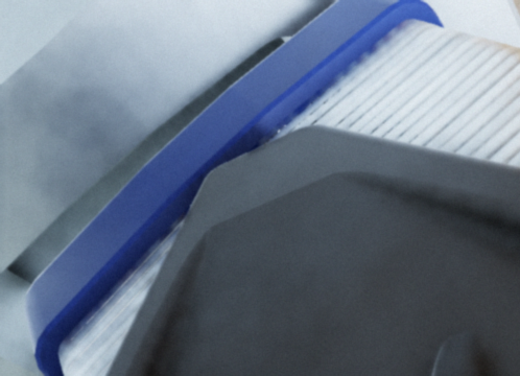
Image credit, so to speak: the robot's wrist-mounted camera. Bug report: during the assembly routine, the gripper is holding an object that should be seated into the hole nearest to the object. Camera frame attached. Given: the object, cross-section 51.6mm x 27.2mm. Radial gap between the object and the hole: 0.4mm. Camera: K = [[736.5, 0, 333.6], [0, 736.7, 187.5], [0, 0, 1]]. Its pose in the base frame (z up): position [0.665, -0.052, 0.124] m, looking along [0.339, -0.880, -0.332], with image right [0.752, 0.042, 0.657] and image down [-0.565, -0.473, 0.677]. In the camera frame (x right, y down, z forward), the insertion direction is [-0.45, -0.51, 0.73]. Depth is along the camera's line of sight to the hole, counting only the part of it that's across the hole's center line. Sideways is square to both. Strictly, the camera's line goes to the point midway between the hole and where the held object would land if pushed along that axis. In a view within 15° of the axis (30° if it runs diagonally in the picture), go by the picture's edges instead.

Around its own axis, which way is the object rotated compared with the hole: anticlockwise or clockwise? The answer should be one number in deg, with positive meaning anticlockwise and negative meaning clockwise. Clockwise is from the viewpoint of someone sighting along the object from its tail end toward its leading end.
-2.2
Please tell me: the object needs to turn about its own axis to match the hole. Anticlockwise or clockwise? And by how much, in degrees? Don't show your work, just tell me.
2.2 degrees anticlockwise
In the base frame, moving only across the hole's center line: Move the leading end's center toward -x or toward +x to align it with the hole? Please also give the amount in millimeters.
8.5 mm -x
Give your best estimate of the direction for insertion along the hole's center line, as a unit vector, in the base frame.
[0.20, -0.42, -0.88]
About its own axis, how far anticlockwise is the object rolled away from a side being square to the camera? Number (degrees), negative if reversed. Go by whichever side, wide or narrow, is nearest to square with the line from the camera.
-3.3
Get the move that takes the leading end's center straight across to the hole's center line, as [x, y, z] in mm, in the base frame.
[-8.5, -5.2, 0.6]
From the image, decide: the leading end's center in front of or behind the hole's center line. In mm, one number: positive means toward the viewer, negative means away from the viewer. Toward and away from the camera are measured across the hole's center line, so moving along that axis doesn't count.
4.3
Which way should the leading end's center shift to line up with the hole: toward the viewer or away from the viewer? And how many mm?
4.3 mm away
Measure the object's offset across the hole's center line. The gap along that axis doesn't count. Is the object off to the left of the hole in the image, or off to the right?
It's off to the right.
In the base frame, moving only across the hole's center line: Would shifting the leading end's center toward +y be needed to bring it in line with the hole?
no
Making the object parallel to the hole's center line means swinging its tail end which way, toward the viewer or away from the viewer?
away
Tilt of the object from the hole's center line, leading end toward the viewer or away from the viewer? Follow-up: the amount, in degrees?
10.0 degrees away
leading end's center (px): (257,201)
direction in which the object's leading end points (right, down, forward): [-0.46, -0.34, 0.82]
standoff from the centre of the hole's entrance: 7.1 mm
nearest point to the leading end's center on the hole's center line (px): (205,265)
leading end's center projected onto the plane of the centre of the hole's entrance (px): (235,171)
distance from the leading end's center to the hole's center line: 9.9 mm
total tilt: 11.1 degrees
